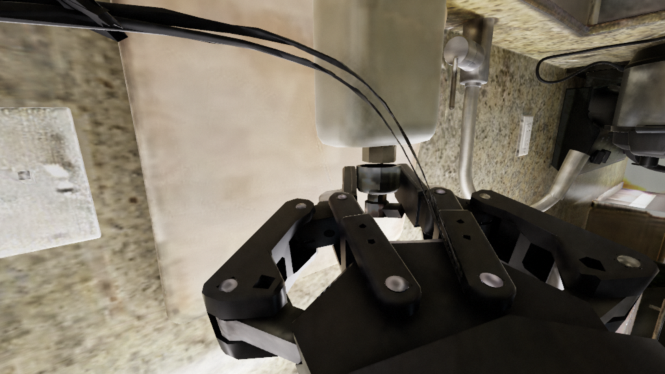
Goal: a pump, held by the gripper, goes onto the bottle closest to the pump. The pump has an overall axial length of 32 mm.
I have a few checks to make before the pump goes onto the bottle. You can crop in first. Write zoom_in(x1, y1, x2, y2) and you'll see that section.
zoom_in(320, 150, 420, 250)
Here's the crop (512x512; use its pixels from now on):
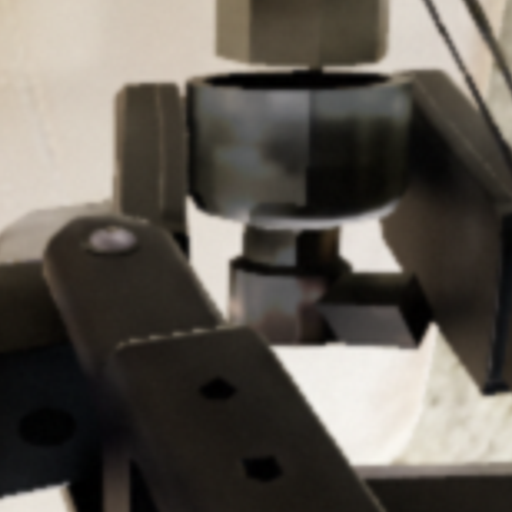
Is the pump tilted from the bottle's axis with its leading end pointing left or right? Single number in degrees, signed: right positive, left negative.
0
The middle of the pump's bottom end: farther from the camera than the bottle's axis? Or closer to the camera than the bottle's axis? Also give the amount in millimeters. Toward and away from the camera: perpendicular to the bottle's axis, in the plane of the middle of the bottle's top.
Can't tell exactly from this view: probably between 13.0 mm closer and 1.0 mm closer. I'd look again from closer, or from another side.
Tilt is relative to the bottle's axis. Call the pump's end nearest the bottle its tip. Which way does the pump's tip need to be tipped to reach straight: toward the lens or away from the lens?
Toward the lens, by 2°.
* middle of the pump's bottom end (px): [296, 74]
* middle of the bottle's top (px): [300, 55]
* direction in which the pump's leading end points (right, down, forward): [0.00, -0.98, -0.20]
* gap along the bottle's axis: 1.8 mm
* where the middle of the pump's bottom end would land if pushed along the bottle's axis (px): [297, 59]
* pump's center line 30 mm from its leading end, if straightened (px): [287, 326]
